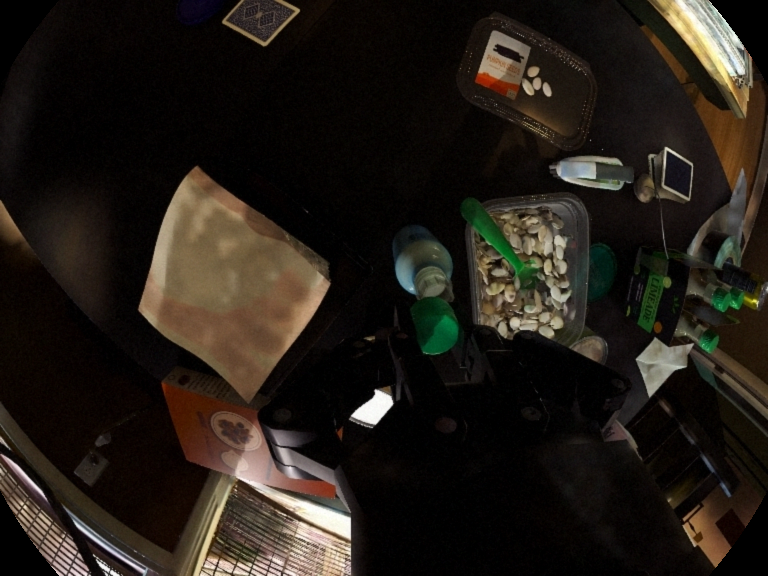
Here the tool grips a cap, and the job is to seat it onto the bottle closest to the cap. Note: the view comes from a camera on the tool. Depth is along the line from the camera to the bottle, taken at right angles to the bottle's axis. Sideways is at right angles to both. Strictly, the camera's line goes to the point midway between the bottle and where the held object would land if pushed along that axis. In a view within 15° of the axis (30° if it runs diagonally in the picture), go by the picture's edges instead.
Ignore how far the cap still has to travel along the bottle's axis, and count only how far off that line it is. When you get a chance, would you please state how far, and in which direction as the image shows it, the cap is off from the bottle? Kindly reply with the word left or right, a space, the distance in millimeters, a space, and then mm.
left 8 mm

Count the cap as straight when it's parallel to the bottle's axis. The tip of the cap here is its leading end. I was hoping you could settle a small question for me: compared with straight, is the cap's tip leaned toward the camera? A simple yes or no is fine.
Yes

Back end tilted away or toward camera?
away
